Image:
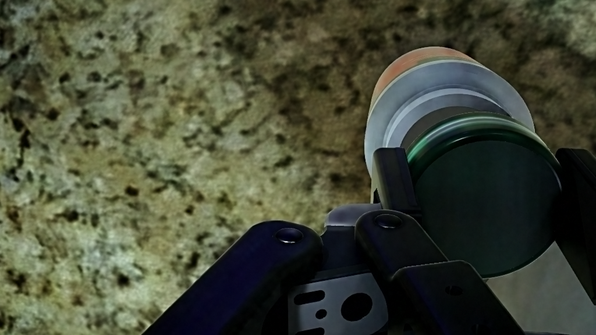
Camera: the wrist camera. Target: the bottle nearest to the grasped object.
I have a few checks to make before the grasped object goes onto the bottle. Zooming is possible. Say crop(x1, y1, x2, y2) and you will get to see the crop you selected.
crop(296, 0, 596, 300)
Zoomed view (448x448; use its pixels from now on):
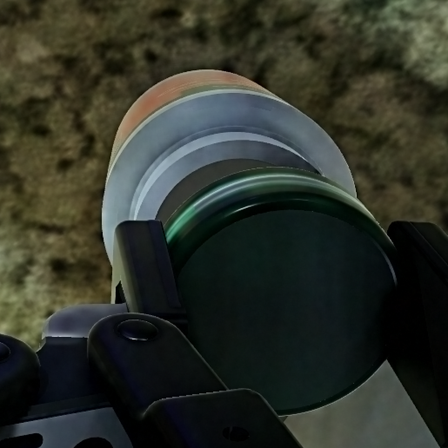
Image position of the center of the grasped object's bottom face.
(264, 276)
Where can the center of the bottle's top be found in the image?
(237, 243)
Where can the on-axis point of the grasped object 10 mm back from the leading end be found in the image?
(276, 303)
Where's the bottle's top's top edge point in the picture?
(243, 139)
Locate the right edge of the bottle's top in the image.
(346, 246)
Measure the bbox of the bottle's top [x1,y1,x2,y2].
[132, 140, 346, 342]
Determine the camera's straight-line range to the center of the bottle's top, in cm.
18.5 cm
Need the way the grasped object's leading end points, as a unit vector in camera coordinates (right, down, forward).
[0.05, -0.40, 0.92]
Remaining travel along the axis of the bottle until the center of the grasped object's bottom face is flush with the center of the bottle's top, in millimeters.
Can't tell exactly from nearly end-on: roughly 0 to 20 mm. A side view would settle it.
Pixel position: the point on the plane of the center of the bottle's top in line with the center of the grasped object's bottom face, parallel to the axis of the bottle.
(256, 260)
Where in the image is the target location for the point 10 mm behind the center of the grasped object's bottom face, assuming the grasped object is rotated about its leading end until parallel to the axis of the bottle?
(271, 292)
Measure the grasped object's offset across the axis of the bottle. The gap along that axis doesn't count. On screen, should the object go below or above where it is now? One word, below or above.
above
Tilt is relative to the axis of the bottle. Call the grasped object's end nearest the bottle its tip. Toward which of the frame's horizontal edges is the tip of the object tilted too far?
Toward the top edge
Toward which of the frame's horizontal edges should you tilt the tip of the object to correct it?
Toward the bottom edge
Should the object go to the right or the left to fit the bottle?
It should go to the left.
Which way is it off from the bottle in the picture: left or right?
Right
